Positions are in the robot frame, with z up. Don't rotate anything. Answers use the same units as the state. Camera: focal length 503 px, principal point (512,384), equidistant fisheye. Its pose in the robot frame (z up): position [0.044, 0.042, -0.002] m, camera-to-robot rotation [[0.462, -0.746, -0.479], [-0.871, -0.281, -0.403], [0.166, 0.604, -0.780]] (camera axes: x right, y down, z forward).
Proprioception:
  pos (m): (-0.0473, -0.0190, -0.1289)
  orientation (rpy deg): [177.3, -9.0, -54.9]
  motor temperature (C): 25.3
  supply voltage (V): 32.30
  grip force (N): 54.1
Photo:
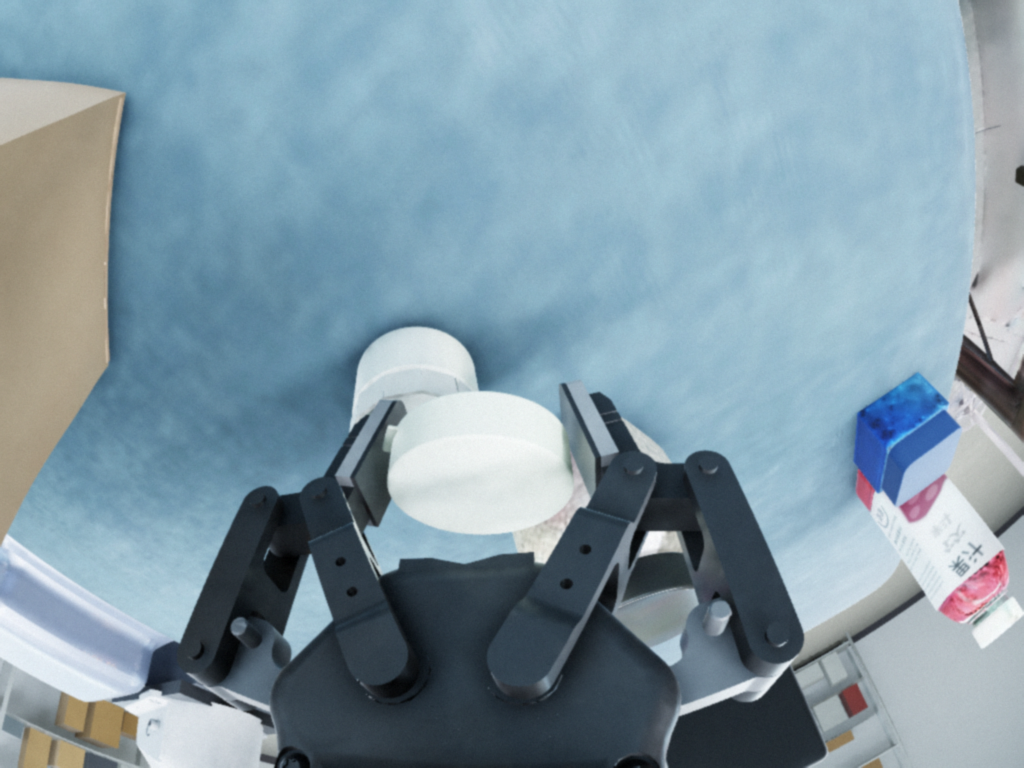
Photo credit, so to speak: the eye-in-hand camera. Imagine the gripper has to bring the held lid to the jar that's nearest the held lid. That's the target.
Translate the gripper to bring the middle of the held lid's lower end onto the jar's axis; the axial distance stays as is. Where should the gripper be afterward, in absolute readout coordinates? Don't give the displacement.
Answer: (-0.0757, -0.0102, -0.1289)
